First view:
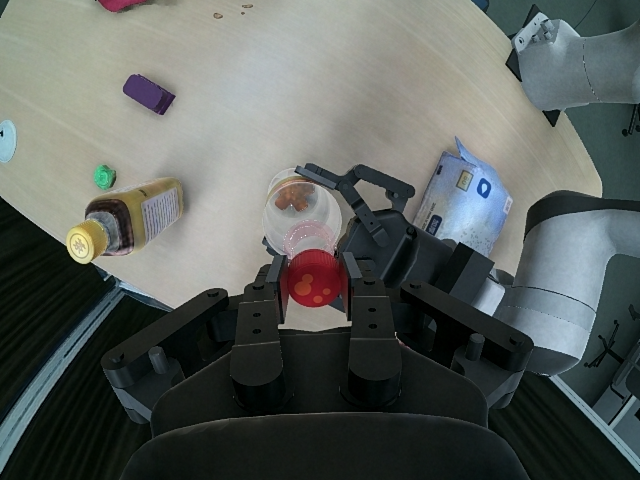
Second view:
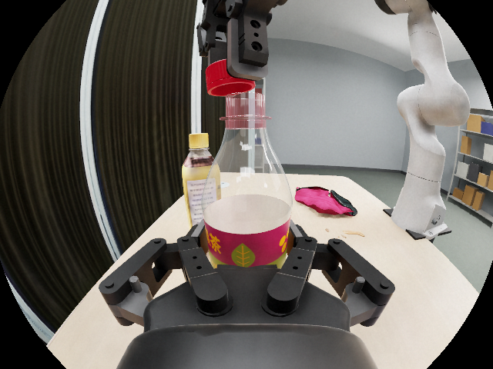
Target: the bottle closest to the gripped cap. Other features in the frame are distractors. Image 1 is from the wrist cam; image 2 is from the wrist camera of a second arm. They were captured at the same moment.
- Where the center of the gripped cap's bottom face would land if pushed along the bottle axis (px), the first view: [313, 269]
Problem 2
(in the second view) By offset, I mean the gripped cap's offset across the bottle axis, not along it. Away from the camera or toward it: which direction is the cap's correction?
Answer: Away from the camera.
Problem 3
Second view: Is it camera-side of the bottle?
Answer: Yes.
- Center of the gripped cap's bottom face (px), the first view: [313, 271]
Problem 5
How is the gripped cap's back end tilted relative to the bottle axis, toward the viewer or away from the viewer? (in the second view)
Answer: Away
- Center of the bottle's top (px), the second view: [245, 95]
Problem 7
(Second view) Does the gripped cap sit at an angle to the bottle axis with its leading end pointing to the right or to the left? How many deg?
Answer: Right, 7 degrees
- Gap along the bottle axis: 3 mm
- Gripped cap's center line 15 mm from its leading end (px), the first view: [314, 286]
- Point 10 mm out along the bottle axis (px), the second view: [245, 80]
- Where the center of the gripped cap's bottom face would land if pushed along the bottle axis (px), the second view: [231, 94]
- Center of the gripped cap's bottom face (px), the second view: [231, 89]
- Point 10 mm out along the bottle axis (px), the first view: [315, 261]
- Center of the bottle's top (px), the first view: [312, 254]
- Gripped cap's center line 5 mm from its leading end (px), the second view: [230, 82]
